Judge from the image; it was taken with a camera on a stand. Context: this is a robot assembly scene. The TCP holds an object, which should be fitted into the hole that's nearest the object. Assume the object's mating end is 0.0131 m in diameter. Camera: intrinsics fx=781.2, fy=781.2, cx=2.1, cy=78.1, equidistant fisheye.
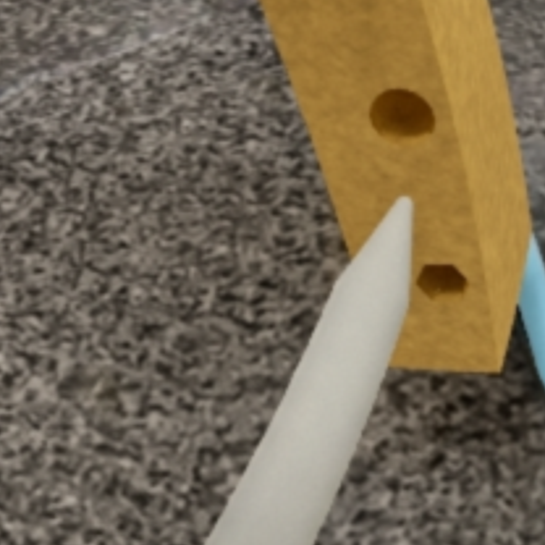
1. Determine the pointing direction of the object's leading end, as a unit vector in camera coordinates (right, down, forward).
[0.56, -0.61, 0.56]
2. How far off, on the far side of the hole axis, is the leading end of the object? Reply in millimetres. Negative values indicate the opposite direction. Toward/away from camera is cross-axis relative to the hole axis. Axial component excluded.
-4.7
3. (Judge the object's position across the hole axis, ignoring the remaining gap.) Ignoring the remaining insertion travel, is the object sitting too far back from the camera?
No.
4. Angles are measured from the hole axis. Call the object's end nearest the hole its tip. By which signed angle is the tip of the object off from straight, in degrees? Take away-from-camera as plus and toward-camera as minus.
-6.0°
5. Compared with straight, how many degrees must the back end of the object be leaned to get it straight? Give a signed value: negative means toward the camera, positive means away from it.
-6.0°
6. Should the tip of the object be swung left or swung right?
It should be swung right.
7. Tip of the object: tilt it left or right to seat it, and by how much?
Right by 2.0°
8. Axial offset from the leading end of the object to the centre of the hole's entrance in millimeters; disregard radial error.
29.4 mm
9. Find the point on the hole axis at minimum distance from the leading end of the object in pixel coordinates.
[365, 206]
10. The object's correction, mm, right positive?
-6.7 mm
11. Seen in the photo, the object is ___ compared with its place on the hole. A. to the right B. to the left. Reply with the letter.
A
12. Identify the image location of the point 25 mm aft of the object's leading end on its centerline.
[365, 312]
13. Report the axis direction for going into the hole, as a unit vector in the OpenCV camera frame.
[0.60, -0.52, 0.61]
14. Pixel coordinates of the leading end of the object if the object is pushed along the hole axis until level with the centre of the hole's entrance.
[436, 112]
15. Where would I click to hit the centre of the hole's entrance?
[402, 118]
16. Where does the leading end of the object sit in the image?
[405, 202]
